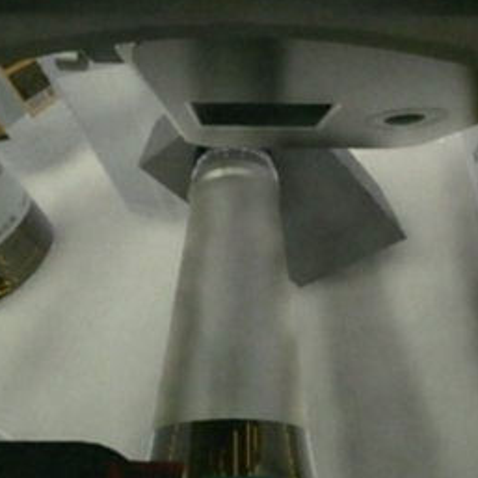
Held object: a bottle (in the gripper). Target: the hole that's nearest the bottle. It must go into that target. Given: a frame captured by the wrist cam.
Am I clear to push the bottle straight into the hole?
No. Tilt the bottle's tail end 6 deg towards the camera, pivoting on its leading end. Then push it straight in.
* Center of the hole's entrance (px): (234, 165)
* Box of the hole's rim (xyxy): [191, 130, 276, 196]
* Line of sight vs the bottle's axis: 46 deg
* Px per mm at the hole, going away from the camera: 2.2
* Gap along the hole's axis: 2.9 mm
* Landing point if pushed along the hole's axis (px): (235, 165)
